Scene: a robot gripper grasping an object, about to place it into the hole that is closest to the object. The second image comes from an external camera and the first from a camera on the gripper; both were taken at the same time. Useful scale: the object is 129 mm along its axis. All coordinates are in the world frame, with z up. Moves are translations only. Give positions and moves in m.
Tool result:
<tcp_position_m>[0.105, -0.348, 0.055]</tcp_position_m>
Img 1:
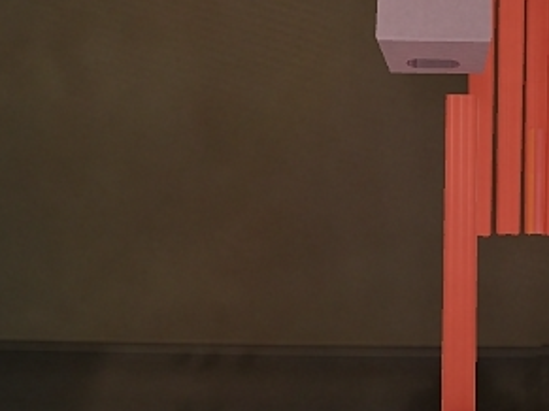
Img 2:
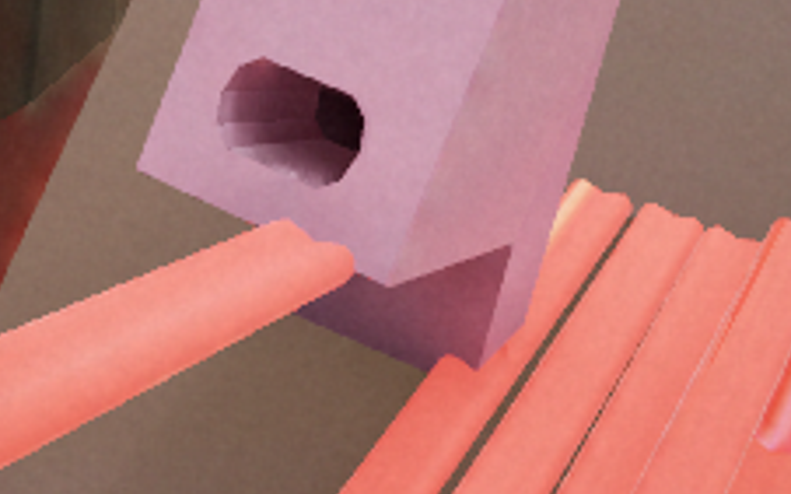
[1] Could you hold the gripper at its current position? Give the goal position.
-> [0.105, -0.348, 0.055]
